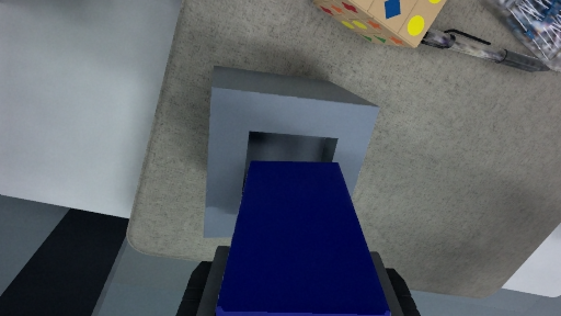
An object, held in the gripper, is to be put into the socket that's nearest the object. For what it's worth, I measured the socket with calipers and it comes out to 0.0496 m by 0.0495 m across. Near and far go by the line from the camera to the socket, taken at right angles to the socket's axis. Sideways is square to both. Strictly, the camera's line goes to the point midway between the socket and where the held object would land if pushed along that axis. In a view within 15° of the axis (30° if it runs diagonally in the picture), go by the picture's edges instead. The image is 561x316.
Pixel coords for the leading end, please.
(292, 196)
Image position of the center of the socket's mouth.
(287, 175)
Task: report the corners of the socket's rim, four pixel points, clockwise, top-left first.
(248, 130), (338, 137), (319, 212), (239, 211)
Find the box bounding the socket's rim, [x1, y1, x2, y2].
[239, 130, 338, 212]
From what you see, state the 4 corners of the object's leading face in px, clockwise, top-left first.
(249, 159), (339, 161), (330, 229), (252, 227)
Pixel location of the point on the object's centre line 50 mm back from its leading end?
(296, 276)
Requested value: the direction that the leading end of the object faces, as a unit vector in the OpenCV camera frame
[0.02, -0.47, 0.88]
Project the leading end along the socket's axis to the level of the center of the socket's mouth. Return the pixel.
(287, 185)
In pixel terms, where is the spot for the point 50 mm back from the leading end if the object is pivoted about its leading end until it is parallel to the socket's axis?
(325, 271)
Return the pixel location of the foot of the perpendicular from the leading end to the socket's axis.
(293, 186)
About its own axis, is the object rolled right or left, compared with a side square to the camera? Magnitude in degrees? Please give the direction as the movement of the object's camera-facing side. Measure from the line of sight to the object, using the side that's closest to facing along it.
Right, 4 deg
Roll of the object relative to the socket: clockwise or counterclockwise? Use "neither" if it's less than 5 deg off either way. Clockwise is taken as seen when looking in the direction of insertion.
Counterclockwise
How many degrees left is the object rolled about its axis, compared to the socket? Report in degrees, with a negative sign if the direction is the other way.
9
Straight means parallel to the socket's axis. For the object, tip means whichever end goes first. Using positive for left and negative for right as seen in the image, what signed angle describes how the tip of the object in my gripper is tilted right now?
-12°
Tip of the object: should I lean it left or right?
Left.
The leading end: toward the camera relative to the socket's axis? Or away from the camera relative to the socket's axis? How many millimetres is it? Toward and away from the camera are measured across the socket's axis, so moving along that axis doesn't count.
Away, 5.9 mm
